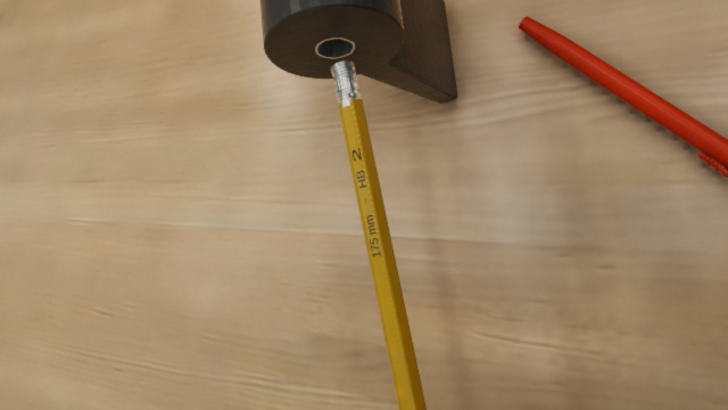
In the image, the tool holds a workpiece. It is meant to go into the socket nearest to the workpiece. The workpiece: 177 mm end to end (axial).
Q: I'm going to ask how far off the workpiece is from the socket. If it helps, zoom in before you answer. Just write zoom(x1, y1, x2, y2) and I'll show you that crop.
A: zoom(230, 0, 430, 200)
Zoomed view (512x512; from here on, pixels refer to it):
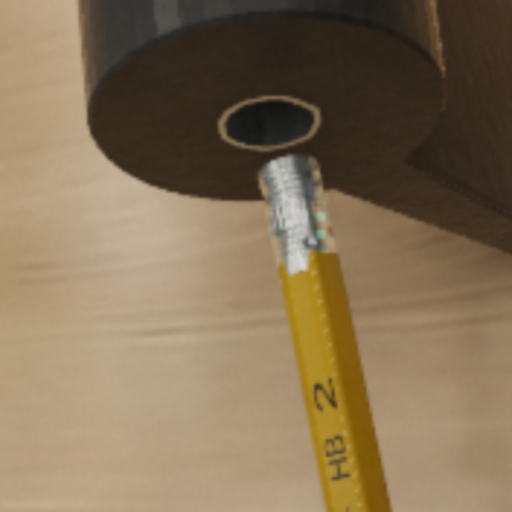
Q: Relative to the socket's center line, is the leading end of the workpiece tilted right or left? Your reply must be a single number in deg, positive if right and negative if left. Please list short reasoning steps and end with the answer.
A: Leading end at (288, 170)
30 mm back along its center line: (336, 406)
If it were straight, that would be at (313, 410)
The difference has a component of 22.8 px right
At about 8.44 px/mm, that's 22.8 / 8.44 = 2.7 mm
Its back end leans asin(2.7 / 30) = 5° that way, so its leading end points left
Final answer: -5
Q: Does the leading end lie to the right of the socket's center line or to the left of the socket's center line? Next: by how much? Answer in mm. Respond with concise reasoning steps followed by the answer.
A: Leading end at (288, 170), socket at (269, 124)
Gap along the axis ≈ 9.2 mm
Pushed straight in, it lands at (280, 100)
Its miss has a component of 13.3 px right
Scale that way ≈ 7.95 px/mm
Offset = 13.3 / 7.95 = 1.7 mm
Final answer: Right, 1.7 mm
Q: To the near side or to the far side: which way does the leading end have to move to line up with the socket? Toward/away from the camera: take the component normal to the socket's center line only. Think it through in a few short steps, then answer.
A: Leading end at (288, 170), socket at (269, 124)
Gap along the axis ≈ 9.2 mm
Pushed straight in, it lands at (280, 100)
Its miss has a component of 23.0 px to the near side
Scale that way ≈ 4.12 px/mm
Offset = 23.0 / 4.12 = 5.6 mm
Final answer: Far side
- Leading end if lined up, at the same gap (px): (276, 192)
